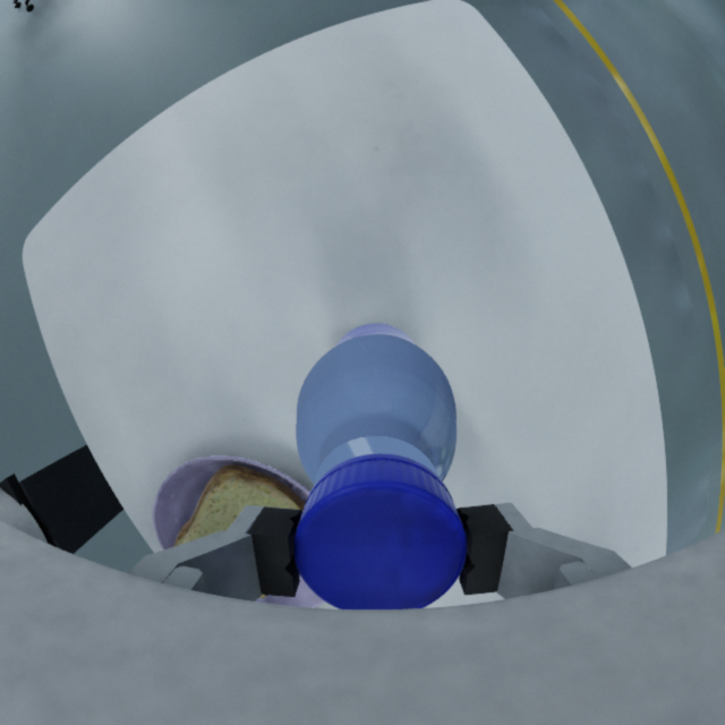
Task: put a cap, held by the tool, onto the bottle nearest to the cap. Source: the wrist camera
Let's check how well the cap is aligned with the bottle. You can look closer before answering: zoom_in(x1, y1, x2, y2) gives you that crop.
zoom_in(200, 320, 470, 590)
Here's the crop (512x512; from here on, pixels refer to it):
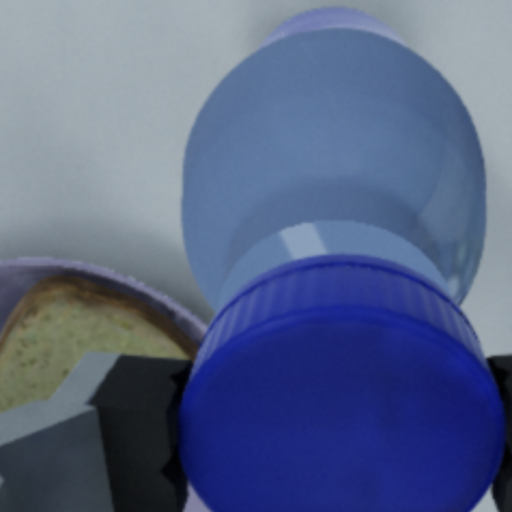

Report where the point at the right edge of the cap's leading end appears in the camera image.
(481, 375)

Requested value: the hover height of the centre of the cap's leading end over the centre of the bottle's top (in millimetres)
4.5 mm

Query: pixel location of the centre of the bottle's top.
(338, 329)

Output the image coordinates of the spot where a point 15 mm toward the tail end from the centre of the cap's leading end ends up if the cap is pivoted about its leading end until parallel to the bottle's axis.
(341, 450)

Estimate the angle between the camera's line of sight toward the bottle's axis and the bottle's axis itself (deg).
29.9 degrees

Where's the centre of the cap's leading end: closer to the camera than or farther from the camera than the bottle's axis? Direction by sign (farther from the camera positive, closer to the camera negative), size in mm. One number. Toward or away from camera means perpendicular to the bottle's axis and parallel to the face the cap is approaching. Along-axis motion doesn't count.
6.7

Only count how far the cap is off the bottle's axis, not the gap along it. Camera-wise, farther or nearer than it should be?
Farther

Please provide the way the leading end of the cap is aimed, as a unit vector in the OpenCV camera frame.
[0.04, -0.06, 1.00]

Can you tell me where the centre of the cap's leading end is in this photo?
(340, 384)

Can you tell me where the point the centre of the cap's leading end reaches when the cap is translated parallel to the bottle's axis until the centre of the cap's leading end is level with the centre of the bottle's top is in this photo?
(339, 367)

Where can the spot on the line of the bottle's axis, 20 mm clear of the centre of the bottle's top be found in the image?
(340, 411)

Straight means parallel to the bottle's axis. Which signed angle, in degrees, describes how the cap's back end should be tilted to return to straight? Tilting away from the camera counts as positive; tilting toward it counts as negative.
+5.2°

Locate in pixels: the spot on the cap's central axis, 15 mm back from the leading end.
(340, 442)

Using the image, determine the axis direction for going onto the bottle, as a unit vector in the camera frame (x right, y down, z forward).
[0.03, -0.15, 0.99]
